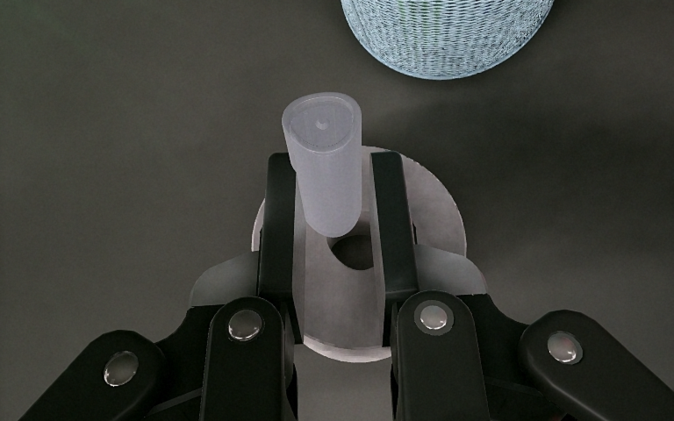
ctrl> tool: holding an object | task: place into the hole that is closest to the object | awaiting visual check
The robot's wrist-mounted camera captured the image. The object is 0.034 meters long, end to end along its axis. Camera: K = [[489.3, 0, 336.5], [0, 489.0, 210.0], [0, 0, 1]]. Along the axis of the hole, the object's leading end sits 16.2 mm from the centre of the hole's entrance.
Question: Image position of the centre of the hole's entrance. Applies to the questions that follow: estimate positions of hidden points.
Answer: (358, 238)
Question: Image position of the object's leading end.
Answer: (332, 209)
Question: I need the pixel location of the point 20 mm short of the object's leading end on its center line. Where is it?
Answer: (327, 163)
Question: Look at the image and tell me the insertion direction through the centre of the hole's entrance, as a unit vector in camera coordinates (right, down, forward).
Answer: [0.03, 0.38, 0.93]
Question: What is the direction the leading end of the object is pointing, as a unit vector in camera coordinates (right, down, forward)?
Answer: [0.05, 0.51, 0.86]
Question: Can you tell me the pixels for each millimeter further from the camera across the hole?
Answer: 3.4
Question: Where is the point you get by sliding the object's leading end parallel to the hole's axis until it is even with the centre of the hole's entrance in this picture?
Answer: (334, 231)
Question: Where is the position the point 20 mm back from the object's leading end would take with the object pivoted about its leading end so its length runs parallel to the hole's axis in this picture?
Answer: (328, 174)
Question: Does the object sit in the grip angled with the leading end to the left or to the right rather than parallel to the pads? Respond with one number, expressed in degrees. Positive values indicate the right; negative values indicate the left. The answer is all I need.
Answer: 1
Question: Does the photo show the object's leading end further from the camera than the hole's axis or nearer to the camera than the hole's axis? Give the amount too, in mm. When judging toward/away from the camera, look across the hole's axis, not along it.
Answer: 2.3 mm further
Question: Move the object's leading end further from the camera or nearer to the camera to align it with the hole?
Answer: Nearer
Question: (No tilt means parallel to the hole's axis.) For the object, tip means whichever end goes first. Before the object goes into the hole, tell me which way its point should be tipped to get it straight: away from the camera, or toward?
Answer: Away
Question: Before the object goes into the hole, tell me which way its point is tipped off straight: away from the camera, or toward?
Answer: Toward
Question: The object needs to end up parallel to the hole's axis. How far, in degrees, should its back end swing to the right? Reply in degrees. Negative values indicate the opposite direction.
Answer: 1
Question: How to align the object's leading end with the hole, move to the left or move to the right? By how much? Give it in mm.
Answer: 6.6 mm right
